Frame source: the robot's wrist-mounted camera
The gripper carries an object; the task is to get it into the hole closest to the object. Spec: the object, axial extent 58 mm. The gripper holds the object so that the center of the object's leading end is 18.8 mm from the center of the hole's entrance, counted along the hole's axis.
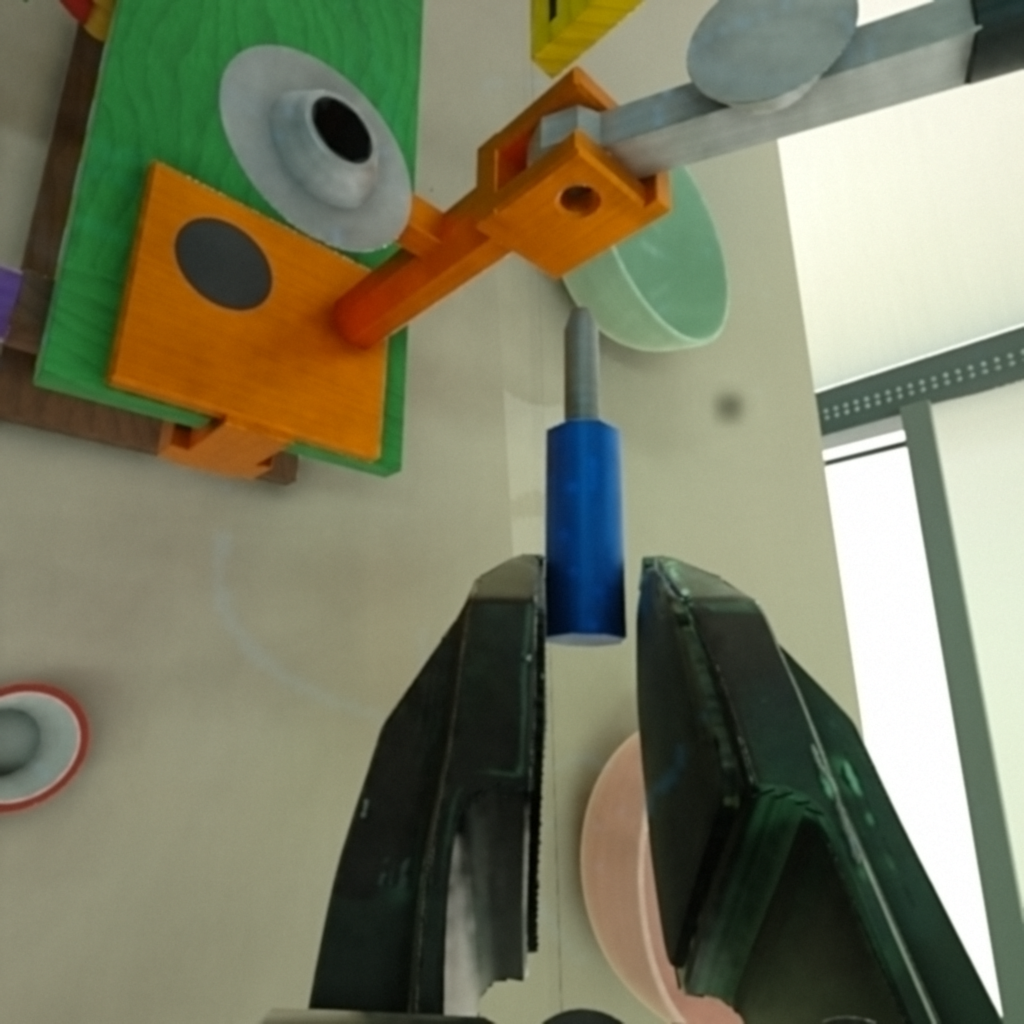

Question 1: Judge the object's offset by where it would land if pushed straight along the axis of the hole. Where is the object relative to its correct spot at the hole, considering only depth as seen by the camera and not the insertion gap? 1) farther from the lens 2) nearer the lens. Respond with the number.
1
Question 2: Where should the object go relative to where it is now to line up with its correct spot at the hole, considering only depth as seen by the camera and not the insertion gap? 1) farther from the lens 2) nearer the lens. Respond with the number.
2
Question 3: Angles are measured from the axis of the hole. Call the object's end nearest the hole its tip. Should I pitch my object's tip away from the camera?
No.
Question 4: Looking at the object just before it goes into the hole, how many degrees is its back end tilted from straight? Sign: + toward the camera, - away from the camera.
+4.0°
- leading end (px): [580, 311]
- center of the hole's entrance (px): [578, 201]
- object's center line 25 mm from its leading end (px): [582, 438]
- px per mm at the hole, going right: 5.6
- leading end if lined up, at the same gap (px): [579, 294]
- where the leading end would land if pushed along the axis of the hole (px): [579, 222]
